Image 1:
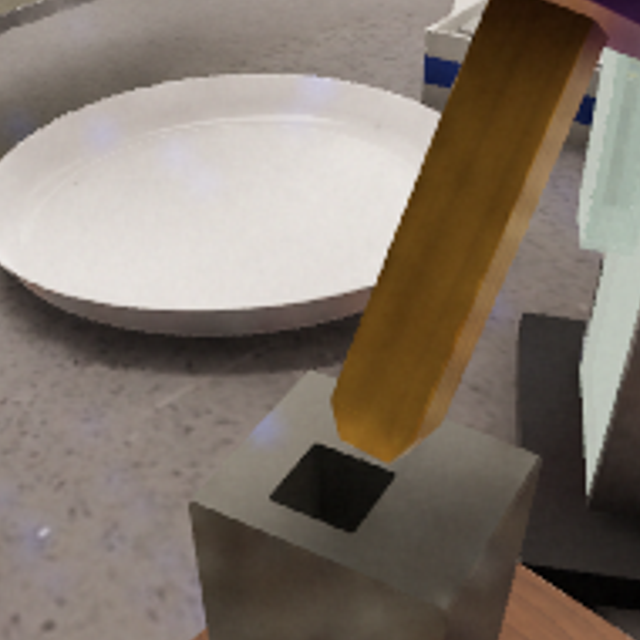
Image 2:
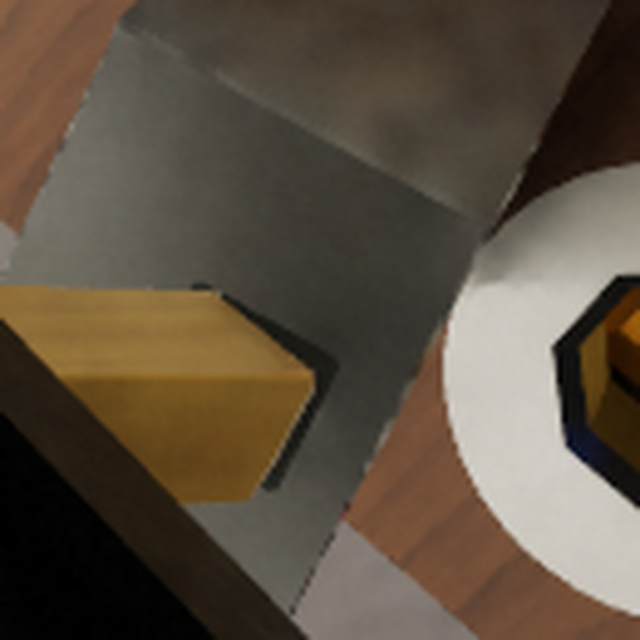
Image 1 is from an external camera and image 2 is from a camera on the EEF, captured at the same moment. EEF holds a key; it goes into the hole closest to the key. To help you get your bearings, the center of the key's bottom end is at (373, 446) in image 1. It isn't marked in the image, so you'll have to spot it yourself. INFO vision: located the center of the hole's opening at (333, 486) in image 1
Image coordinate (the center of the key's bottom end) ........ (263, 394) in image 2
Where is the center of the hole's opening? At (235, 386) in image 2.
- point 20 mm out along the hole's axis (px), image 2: (122, 559)
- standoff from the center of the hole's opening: 8.0 mm
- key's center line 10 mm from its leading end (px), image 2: (138, 397)
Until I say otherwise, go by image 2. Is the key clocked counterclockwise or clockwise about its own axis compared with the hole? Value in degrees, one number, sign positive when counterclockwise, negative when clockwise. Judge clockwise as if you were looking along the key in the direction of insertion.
1
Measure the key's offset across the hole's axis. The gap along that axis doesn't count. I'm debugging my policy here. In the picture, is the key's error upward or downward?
Upward
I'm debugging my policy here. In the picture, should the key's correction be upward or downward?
Downward
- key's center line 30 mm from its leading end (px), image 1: (527, 73)
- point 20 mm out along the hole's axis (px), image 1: (336, 288)
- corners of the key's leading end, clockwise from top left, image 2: (248, 307), (335, 378), (279, 482), (194, 410)
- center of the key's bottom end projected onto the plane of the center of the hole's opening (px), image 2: (302, 332)
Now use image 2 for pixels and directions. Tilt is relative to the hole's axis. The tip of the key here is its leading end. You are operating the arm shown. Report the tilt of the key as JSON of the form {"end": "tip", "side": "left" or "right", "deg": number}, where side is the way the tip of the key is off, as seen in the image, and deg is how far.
{"end": "tip", "side": "right", "deg": 21}
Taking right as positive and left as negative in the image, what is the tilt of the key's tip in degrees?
21°
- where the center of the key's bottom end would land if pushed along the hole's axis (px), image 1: (369, 518)
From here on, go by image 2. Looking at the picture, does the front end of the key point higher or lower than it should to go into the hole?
lower
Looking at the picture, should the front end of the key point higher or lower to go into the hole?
higher
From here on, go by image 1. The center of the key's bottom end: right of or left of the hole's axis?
right
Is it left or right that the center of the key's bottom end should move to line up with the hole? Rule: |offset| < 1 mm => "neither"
left
